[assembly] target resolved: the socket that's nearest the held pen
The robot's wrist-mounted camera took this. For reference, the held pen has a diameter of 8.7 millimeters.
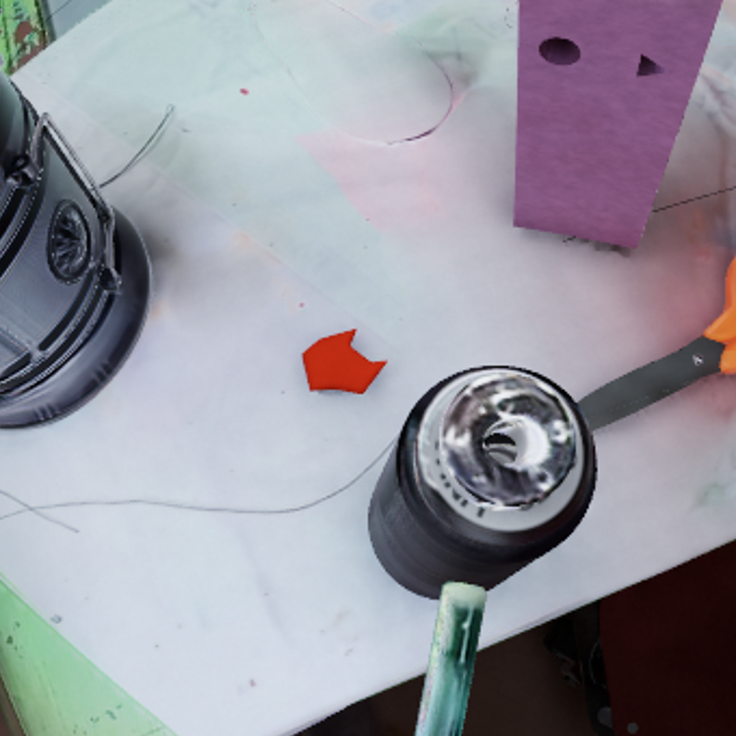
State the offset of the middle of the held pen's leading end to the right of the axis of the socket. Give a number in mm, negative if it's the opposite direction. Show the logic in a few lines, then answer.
Leading end at (465,584), socket at (559,51)
Gap along the axis ≈ 137.7 mm
Pushed straight in, it lands at (563,45)
Its miss has a component of 3.0 px to the right
Scale that way ≈ 4.03 px/mm
Offset = 3.0 / 4.03 = 0.7 mm
=> +0.7
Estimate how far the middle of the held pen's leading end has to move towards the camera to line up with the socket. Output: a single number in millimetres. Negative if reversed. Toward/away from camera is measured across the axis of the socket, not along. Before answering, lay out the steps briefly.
Leading end at (465,584), socket at (559,51)
Gap along the axis ≈ 137.7 mm
Pushed straight in, it lands at (563,45)
Its miss has a component of 6.9 px nearer to the camera
Scale that way ≈ 2.6 px/mm
Offset = 6.9 / 2.6 = 2.7 mm
=> -2.7
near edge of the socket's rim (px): (562,37)
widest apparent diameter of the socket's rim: 42 px
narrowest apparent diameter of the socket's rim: 27 px
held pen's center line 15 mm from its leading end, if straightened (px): (450,662)
